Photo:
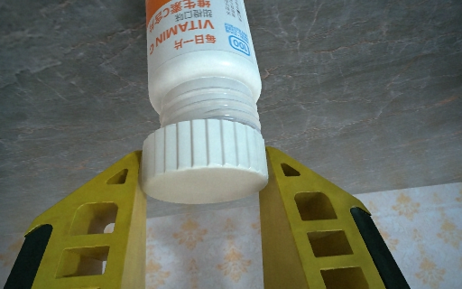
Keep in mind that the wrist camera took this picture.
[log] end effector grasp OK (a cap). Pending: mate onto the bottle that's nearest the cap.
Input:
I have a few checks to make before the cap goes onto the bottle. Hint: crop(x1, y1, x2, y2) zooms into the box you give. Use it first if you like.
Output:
crop(120, 30, 320, 230)
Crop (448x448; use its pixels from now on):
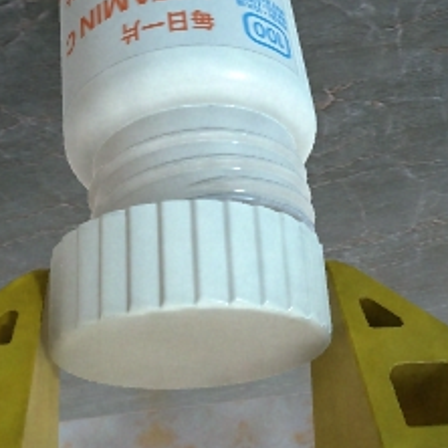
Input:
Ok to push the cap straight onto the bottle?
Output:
No. Tilt the cap's tail end 4 degrees right, pivoting on its leading end. Move the cap 3.0 mm right and 3.2 mm away from the camera. Then guide it straight on.
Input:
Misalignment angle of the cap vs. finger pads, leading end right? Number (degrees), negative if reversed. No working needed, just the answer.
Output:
0
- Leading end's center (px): (189,264)
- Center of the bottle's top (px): (206,256)
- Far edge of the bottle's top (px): (210,296)
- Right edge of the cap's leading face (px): (321,256)
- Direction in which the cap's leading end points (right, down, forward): [-0.08, -0.91, 0.41]
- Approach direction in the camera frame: [-0.14, -0.90, 0.41]
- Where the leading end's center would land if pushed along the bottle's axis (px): (187,249)
